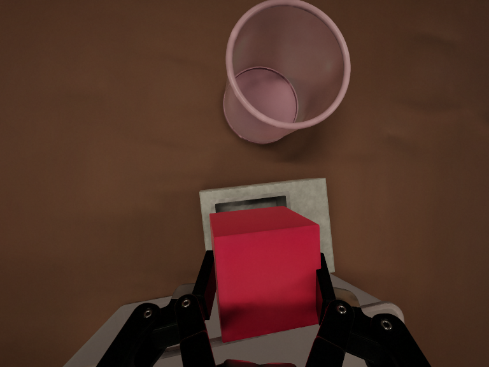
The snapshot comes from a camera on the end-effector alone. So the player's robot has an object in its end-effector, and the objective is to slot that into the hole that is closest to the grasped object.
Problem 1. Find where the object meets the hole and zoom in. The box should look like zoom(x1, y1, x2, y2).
zoom(160, 170, 320, 330)
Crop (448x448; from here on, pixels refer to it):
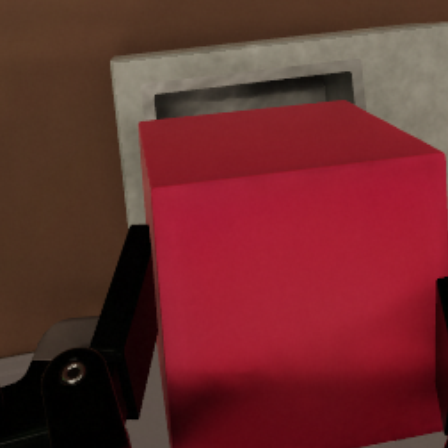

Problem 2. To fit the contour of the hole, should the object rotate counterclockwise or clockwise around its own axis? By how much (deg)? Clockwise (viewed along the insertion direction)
Counterclockwise, 1 degree

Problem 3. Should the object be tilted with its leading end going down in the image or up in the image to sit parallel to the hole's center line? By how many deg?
Down, 5 degrees

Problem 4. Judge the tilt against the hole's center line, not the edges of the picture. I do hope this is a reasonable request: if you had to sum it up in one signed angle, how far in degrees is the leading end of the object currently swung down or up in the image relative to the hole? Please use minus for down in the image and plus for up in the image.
+5°

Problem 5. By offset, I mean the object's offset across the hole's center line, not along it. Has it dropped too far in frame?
Yes

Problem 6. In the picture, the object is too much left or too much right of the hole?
Too much left

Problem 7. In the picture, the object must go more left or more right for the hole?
More right

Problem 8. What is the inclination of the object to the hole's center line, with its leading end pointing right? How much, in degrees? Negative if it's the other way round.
-2

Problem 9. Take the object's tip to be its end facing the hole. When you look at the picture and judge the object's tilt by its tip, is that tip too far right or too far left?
The tip is too far left.

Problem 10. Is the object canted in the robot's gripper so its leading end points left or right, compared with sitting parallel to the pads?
Left
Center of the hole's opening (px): (265, 182)
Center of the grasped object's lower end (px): (251, 213)
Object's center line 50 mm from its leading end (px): (297, 290)
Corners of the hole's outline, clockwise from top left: (153, 94), (351, 70), (371, 267), (175, 299)
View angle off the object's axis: 23 degrees
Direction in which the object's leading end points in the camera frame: [-0.18, -0.09, 0.98]
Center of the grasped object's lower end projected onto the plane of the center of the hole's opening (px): (242, 199)
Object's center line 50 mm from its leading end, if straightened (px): (290, 271)
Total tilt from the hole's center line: 5 degrees
